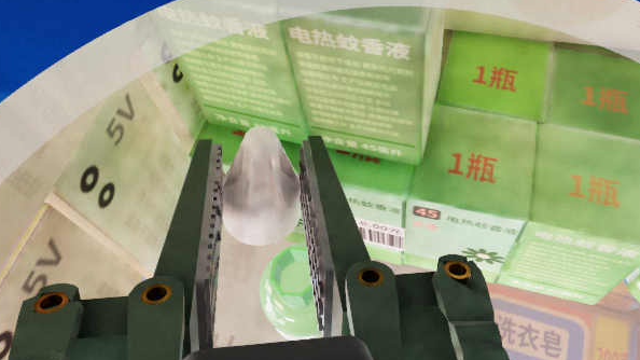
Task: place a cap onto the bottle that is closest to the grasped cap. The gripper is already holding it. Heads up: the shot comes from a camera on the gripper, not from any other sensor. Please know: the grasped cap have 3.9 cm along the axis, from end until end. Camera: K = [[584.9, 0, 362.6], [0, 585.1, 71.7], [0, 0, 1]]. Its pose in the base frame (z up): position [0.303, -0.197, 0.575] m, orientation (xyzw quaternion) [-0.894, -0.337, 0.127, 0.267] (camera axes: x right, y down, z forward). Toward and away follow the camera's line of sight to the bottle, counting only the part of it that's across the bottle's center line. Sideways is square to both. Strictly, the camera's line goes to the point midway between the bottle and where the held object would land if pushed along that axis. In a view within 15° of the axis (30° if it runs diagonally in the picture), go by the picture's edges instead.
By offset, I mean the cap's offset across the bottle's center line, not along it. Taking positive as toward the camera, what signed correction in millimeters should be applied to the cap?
+8.1 mm
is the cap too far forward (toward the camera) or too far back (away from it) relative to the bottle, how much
too far back, 8.1 mm
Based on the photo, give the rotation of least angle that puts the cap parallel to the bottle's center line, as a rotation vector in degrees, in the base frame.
[17, 4, 0]
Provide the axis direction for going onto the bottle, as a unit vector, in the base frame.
[0.00, 0.00, -1.00]
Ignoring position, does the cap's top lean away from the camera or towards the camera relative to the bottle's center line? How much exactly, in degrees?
away, 9°
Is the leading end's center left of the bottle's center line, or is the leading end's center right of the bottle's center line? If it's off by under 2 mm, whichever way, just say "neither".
neither
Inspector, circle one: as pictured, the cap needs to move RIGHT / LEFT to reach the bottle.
Right
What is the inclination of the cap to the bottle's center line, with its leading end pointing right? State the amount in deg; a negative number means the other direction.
-15
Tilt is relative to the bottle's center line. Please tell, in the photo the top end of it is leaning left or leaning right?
right
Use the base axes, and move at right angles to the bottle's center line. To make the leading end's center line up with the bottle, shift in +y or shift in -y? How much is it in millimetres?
-y, 1.3 mm
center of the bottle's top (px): [295, 271]
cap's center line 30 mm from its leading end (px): [260, 155]
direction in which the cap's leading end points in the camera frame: [-0.10, 0.76, 0.64]
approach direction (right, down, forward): [0.05, 0.56, 0.82]
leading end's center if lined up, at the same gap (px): [274, 230]
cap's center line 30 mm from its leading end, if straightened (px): [243, 177]
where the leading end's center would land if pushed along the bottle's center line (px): [284, 255]
